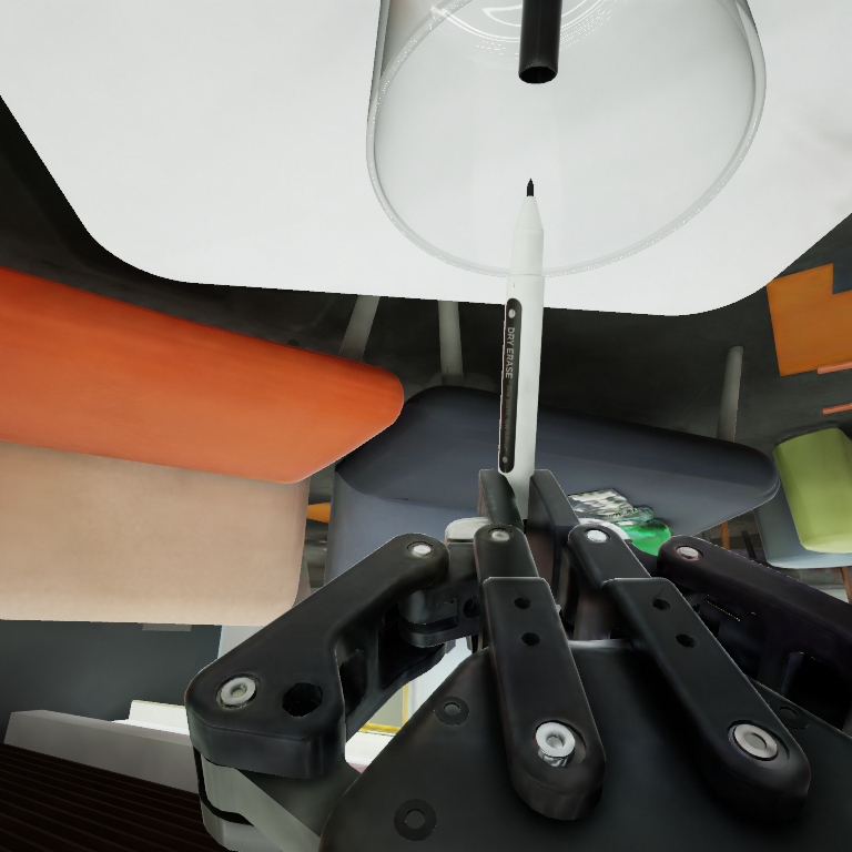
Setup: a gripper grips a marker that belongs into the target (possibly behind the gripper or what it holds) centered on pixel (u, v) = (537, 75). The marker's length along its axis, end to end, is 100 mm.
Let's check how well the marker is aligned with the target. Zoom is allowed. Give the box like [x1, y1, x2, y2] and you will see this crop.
[410, 0, 730, 320]
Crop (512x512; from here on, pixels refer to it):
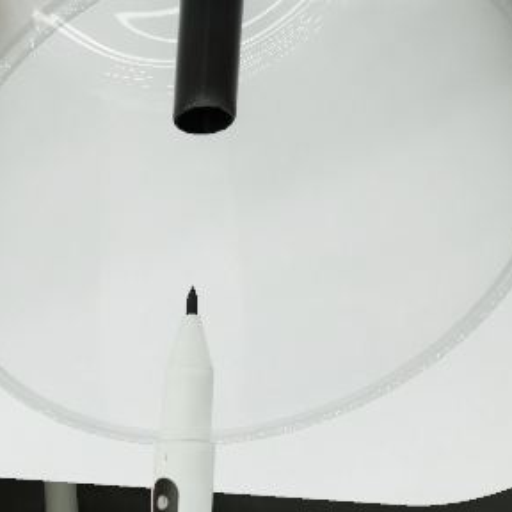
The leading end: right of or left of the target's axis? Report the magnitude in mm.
0.3 mm left
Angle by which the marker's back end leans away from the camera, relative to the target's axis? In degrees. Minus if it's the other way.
4
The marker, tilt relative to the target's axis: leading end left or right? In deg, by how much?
0 deg
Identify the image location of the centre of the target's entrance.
(203, 120)
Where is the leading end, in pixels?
(193, 284)
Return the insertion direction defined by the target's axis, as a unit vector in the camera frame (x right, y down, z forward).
[0.03, -0.99, -0.13]
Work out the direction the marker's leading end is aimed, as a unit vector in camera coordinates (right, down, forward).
[0.02, -0.98, -0.20]
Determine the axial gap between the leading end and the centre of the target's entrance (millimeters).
25.4
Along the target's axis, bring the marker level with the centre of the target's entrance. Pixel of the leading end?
(202, 121)
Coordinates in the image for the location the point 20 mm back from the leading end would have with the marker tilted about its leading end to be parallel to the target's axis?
(186, 407)
